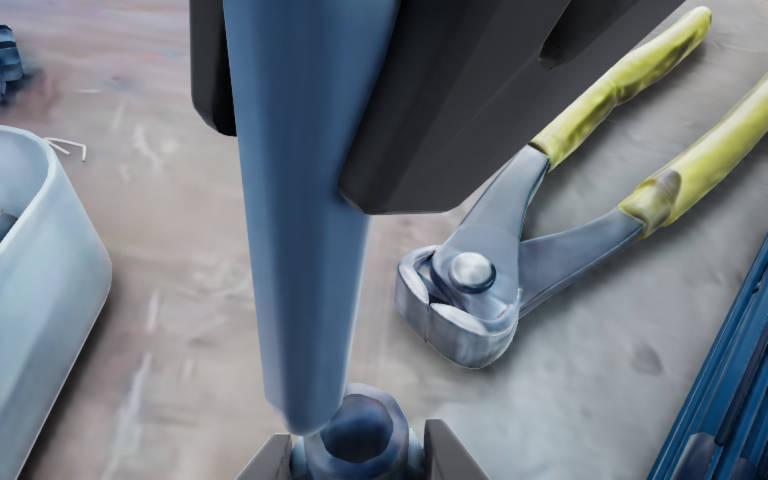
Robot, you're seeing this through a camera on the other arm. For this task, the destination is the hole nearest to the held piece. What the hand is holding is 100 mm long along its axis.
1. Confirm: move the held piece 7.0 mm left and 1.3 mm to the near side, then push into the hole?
Not yet. That move goes the wrong way. Swing the held piece's back end 4° left and 6° to the far side, pivoting on its leading end. Shift the held piece 7.0 mm right and 1.3 mm to the near side. Then guide it straight in.
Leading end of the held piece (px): (304, 412)
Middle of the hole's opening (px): (356, 427)
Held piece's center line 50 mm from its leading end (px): (310, 173)
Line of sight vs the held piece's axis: 21°
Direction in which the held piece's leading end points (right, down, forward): [-0.10, 0.58, 0.81]
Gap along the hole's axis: 3.6 mm
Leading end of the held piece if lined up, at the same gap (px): (356, 416)
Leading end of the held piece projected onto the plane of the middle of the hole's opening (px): (306, 424)
